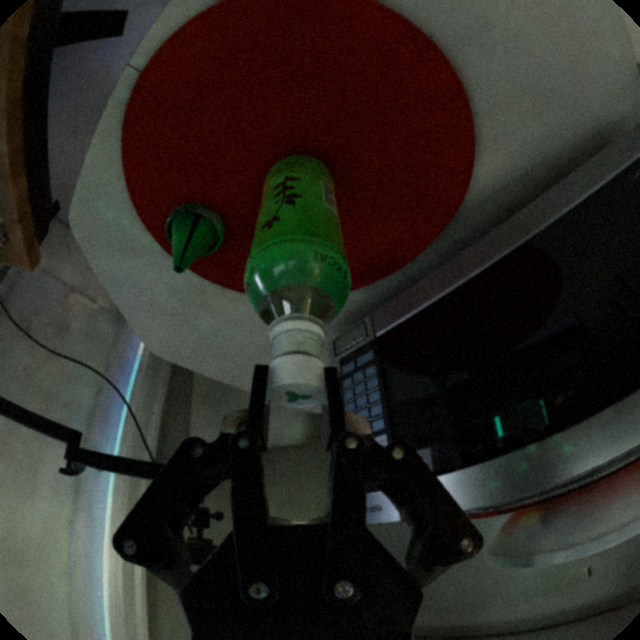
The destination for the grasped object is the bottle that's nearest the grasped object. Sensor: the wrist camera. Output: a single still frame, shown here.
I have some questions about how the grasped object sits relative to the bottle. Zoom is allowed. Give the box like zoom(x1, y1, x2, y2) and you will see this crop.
zoom(240, 340, 340, 440)
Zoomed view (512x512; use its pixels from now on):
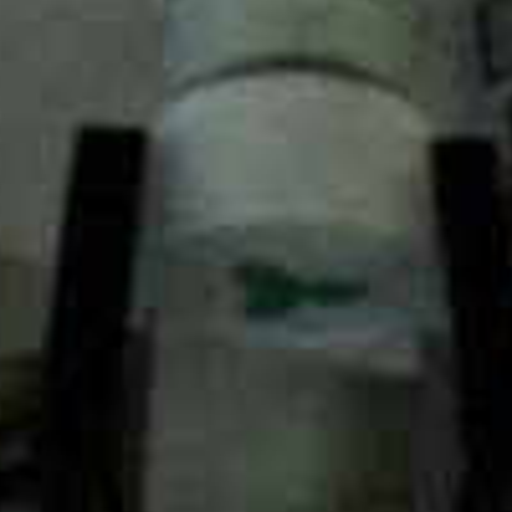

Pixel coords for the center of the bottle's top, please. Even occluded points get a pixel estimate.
(294, 116)

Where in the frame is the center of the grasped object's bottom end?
(292, 148)

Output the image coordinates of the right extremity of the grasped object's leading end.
(440, 148)

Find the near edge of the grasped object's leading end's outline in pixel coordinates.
(291, 66)

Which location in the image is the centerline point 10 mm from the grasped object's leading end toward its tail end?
(291, 234)

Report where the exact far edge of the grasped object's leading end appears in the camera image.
(293, 217)

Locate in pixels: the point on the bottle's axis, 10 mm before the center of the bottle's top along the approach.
(295, 204)

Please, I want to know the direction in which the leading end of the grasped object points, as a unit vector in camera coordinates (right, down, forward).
[-0.04, -0.77, 0.64]

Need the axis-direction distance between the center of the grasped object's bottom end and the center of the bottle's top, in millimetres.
2.0

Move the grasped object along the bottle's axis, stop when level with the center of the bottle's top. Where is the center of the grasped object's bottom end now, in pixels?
(292, 131)

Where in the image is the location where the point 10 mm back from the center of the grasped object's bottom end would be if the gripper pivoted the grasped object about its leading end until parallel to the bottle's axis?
(293, 236)

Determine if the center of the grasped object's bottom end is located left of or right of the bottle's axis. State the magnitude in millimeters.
0.2 mm left

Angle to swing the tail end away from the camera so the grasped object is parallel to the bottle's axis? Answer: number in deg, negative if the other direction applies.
2

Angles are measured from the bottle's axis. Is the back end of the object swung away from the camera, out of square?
No

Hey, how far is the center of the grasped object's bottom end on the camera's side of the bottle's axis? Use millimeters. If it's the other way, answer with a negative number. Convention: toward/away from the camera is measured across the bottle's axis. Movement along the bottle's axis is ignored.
-3.2

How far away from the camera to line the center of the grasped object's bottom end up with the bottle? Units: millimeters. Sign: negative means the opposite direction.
-3.2
